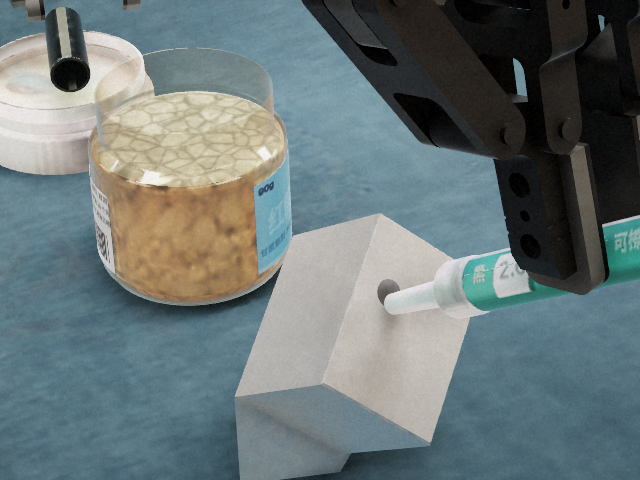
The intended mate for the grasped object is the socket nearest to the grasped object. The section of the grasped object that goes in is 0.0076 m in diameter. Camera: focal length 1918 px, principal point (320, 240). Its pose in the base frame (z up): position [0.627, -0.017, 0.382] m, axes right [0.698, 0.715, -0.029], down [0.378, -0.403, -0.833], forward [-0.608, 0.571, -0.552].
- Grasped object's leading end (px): (392, 304)
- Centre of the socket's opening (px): (389, 293)
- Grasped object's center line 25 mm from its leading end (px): (445, 292)
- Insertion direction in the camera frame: [-0.57, 0.14, 0.81]
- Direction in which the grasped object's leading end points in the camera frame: [-0.54, 0.16, 0.83]
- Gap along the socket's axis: 1 mm
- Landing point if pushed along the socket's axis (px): (390, 304)

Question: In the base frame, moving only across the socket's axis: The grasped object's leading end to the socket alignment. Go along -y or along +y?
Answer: +y

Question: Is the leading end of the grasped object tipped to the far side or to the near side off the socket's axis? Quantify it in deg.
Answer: 2° to the far side

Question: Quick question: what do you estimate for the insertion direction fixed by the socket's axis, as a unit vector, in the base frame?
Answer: [-0.83, 0.00, -0.55]

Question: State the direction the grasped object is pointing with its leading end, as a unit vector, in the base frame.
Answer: [-0.82, 0.02, -0.57]
